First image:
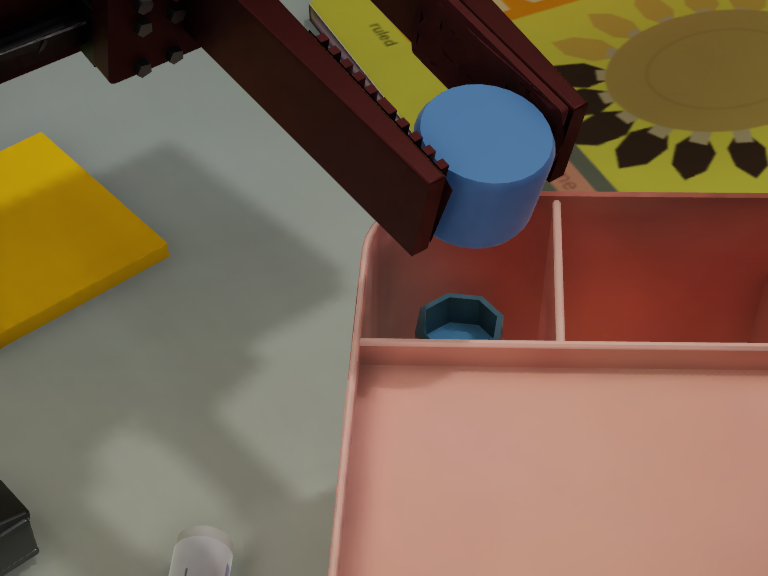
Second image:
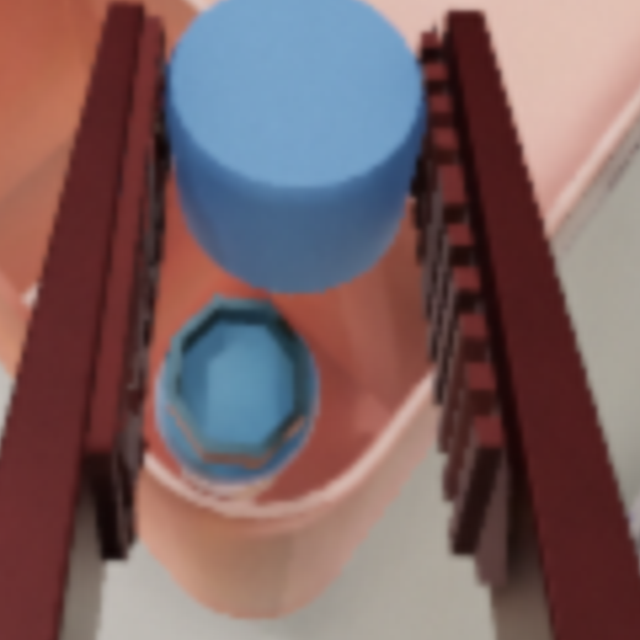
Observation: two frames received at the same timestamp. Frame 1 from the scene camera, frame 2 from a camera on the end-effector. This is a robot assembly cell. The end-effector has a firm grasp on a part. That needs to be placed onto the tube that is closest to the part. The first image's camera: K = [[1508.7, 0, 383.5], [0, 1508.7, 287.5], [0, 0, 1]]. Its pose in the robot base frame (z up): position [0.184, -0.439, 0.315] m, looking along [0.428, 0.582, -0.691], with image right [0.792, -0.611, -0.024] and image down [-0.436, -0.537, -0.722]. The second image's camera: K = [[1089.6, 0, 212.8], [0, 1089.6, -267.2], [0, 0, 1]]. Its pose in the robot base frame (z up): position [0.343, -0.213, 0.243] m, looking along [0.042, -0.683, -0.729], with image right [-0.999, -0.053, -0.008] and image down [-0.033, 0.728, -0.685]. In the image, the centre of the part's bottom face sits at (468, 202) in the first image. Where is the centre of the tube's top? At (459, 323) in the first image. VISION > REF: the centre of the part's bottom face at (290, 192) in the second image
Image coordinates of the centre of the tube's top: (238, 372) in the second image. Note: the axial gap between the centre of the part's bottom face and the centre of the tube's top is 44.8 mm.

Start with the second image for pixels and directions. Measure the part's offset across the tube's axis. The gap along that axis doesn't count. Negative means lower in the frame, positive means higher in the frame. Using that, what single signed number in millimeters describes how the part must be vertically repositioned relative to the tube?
-8.2 mm
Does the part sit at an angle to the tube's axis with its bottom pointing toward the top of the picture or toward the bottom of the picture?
down
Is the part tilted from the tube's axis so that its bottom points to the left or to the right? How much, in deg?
right, 1 degree
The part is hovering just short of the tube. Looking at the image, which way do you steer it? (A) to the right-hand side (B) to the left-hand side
B
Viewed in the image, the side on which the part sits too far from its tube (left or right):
Right
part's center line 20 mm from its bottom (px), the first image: (485, 136)
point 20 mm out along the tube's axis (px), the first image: (460, 259)
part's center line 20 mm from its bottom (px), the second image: (294, 80)
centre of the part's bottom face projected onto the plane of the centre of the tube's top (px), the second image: (276, 308)
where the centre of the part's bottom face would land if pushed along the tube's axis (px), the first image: (465, 354)
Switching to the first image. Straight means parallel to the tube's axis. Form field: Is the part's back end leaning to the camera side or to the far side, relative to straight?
The back end leans 9° to the camera side.
